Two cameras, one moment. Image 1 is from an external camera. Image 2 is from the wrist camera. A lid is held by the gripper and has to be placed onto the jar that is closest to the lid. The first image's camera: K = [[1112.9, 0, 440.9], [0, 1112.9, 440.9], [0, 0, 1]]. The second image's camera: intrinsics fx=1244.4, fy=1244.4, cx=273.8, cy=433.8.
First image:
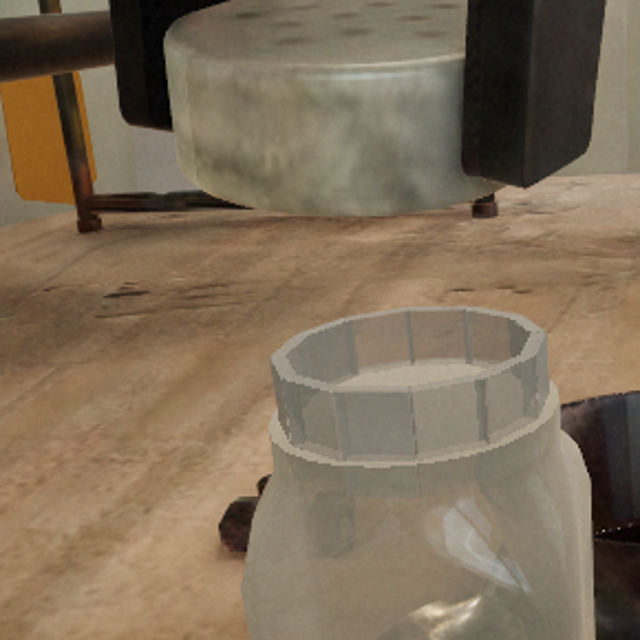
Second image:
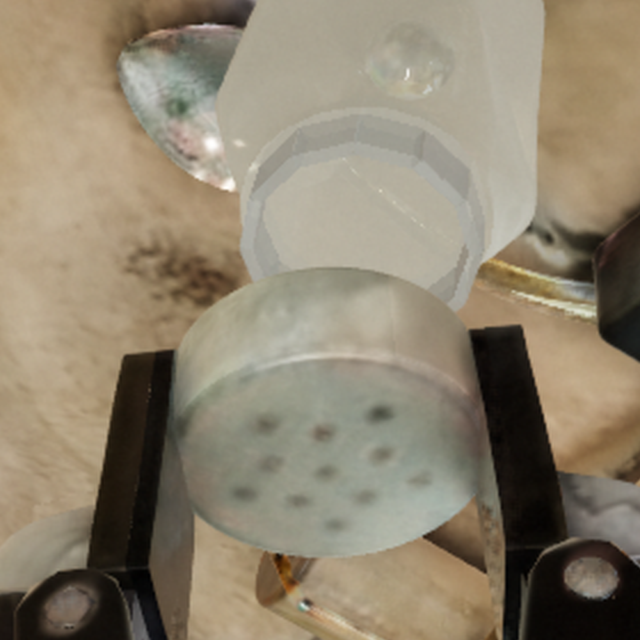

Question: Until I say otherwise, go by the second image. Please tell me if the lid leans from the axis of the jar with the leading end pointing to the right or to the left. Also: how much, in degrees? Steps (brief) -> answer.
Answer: Leading end at (324, 378)
10 mm back along its center line: (326, 433)
If it were straight, that would be at (314, 428)
The difference has a component of 13.5 px to the right
At about 7.81 px/mm, that's 13.5 / 7.81 = 1.7 mm
Its rear end leans asin(1.7 / 10) = 10° that way, so its leading end points to the left
Answer: left, 10°
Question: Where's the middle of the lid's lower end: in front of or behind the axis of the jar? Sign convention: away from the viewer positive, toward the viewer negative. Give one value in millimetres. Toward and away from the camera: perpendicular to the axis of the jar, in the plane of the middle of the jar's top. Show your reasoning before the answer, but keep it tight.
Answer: The second image: leading end at (324, 378), jar at (358, 251)
The first image: leading end at (355, 159), jar at (407, 343)
Let g be the gap along the axis, d the offset away from the second image's camera, and s the offset to the right in the second image
s ≈ -1.1 mm
In the second image it looks 17.3 mm out along the axis: 0.57 g + 0.82 d = 17.3
In the first image it looks 22.1 mm out along the axis: 0.95 g - 0.22 d - 0.21 s = 22.1
Solving: g = 24.0 mm, d = 4.4 mm
Answer: 4.4
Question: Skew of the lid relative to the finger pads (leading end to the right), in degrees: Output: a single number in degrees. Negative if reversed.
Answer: 0
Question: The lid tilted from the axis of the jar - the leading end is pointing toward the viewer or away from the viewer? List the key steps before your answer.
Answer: Leading end at (324, 378)
10 mm back along its center line: (326, 433)
If it were straight, that would be at (314, 428)
The difference has a component of 3.6 px away from the viewer
At about 5.72 px/mm, that's 3.6 / 5.72 = 0.6 mm
Its rear end leans asin(0.6 / 10) = 3° that way, so its leading end points toward the viewer
Answer: toward
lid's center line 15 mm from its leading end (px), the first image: (351, 26)
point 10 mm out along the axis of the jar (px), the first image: (400, 267)
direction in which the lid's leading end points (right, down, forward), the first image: [-0.01, 0.85, 0.53]
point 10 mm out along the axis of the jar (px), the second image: (350, 292)
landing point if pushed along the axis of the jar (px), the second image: (346, 275)
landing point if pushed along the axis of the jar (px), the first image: (377, 353)
